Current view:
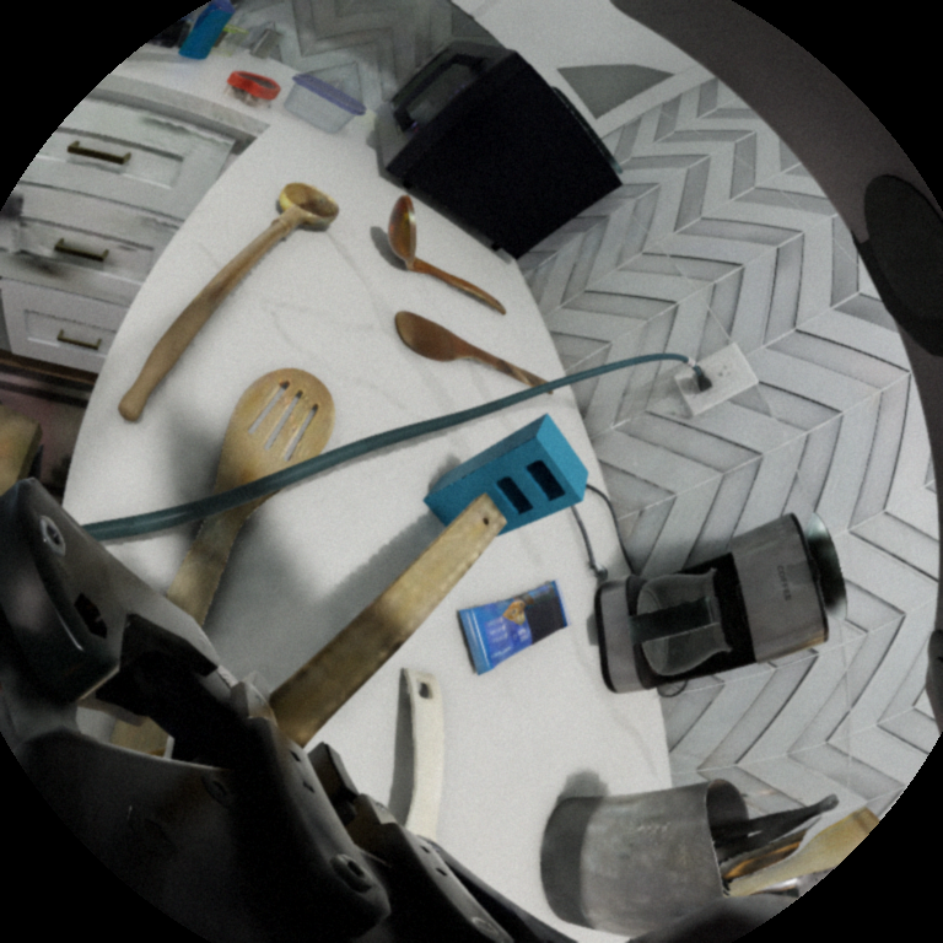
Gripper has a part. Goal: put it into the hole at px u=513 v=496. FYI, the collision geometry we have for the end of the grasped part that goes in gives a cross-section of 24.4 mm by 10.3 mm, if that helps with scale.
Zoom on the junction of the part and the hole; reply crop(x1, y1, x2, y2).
crop(370, 430, 580, 640)
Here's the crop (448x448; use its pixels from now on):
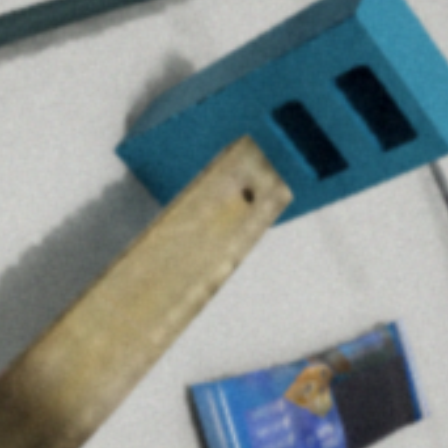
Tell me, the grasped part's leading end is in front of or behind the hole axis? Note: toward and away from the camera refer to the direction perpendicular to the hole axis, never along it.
Behind
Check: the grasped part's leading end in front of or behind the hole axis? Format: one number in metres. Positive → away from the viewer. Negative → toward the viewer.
0.006
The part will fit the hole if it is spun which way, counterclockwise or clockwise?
clockwise
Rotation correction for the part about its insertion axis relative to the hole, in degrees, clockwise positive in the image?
+5
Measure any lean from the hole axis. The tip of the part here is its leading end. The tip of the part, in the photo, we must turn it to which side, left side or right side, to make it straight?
left
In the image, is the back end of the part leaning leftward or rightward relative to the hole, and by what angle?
Leftward, 9°
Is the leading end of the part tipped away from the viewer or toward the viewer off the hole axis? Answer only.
Away
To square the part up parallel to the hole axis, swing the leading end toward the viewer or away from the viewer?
Toward
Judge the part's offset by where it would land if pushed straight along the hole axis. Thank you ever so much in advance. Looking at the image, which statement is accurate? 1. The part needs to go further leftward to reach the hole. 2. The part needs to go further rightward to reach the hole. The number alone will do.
2
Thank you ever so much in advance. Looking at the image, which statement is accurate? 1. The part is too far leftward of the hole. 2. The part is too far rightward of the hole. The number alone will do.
1
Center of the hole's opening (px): (306,141)
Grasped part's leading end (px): (261,169)
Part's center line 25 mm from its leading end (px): (224,209)
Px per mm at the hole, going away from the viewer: 2.5
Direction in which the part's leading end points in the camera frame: [0.46, -0.36, 0.81]
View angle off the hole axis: 39 deg
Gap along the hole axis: 0.015 m
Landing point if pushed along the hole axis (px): (276,142)
